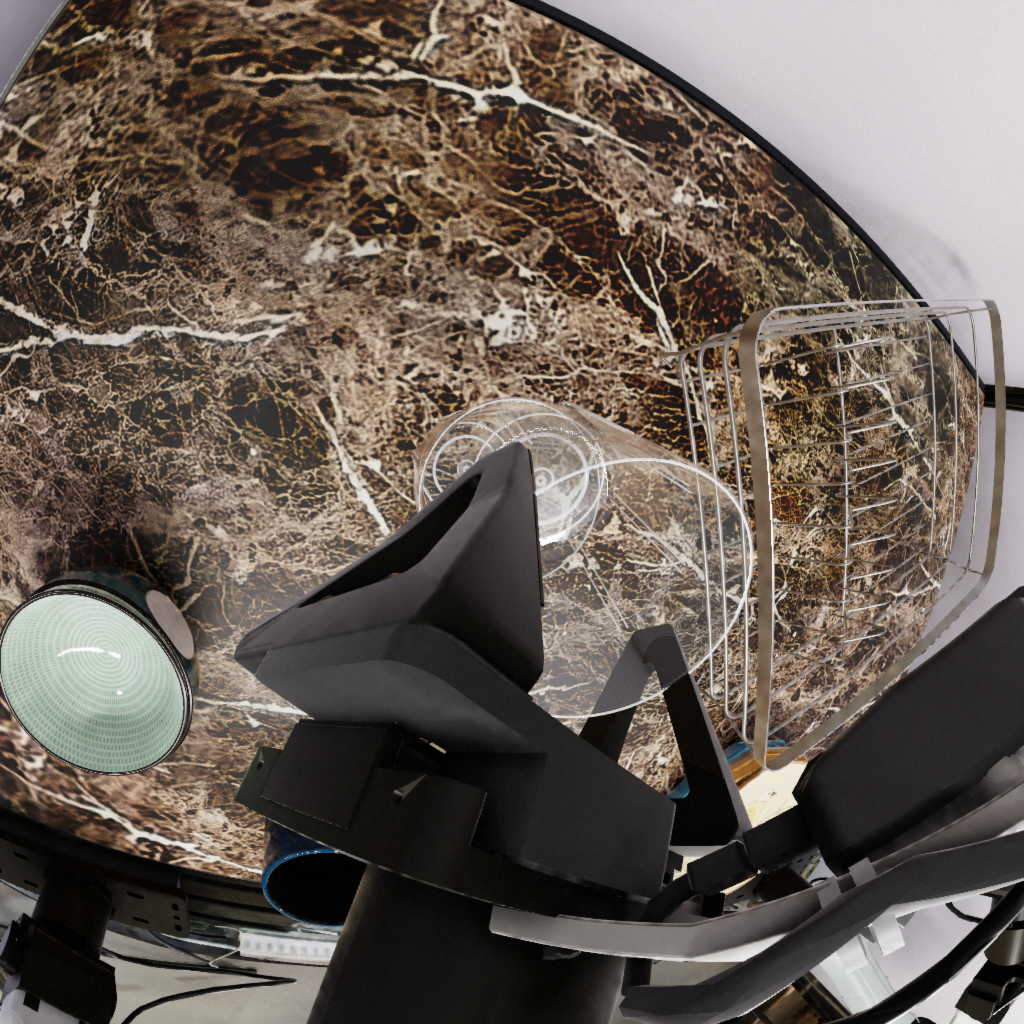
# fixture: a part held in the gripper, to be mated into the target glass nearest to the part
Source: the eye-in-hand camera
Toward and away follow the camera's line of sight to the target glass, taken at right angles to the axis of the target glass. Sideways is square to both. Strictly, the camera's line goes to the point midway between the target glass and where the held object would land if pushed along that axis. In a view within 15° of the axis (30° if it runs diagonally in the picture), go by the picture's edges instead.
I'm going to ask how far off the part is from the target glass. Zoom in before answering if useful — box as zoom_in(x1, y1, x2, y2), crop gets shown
zoom_in(300, 290, 740, 730)
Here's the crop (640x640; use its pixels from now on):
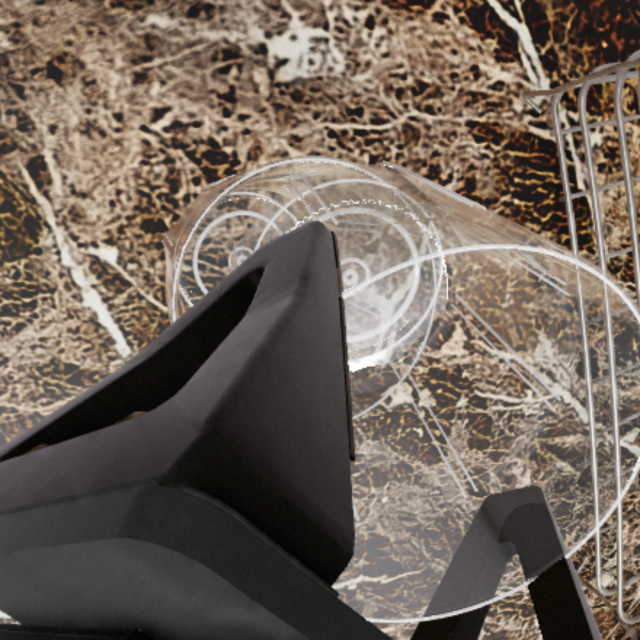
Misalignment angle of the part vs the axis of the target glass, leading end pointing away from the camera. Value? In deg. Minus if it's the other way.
+1
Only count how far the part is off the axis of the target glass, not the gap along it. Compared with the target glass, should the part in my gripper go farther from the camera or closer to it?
It should go closer to the camera.
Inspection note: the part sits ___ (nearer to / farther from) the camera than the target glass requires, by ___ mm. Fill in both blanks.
Farther from, 1 mm
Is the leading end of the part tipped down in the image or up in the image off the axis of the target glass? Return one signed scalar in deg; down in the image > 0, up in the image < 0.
-15
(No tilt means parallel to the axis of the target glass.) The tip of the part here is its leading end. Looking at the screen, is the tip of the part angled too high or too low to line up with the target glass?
Too high
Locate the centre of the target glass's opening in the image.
(312, 299)
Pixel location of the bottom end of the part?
(348, 274)
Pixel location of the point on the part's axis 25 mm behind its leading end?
(371, 312)
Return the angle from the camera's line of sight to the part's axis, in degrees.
26
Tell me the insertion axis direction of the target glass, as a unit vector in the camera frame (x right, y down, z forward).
[-0.32, -0.21, 0.92]
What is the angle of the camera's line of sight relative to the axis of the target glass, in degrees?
22
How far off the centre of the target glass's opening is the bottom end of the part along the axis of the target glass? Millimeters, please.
13 mm
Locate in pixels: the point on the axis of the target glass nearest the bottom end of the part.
(327, 307)
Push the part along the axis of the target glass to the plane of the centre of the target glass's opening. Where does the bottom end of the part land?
(332, 267)
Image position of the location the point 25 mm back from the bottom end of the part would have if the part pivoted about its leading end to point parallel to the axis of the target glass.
(385, 289)
